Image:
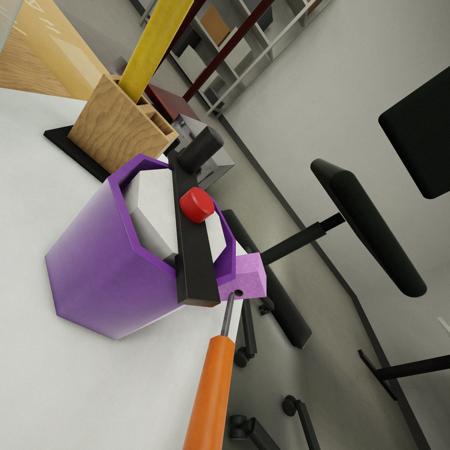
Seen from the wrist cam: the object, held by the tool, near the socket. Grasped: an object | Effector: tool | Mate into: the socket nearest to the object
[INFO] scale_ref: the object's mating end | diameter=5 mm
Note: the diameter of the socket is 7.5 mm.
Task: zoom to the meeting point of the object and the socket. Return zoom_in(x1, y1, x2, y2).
zoom_in(160, 250, 260, 350)
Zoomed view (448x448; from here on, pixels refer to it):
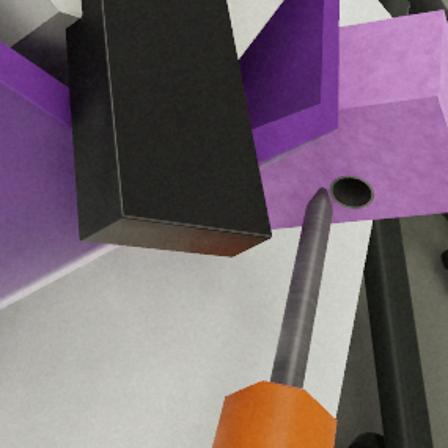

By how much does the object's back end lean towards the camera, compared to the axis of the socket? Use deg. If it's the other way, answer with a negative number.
3

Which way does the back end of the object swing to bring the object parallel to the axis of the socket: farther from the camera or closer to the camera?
Farther

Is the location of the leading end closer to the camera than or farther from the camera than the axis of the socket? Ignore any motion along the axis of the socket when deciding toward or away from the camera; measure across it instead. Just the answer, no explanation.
Closer

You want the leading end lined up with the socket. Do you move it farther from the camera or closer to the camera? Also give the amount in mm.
Farther, 1.7 mm

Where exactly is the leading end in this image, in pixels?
(323, 190)

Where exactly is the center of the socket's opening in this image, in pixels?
(351, 192)

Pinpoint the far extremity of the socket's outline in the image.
(349, 206)

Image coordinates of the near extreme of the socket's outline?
(354, 178)

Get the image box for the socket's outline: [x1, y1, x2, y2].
[332, 177, 371, 206]

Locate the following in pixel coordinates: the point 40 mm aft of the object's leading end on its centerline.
(286, 384)

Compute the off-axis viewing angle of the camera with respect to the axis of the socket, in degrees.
46°

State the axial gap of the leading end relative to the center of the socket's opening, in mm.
2.5 mm

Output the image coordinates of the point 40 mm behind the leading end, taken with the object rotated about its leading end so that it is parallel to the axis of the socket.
(284, 392)

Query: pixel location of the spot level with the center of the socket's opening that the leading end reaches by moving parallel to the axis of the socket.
(325, 180)
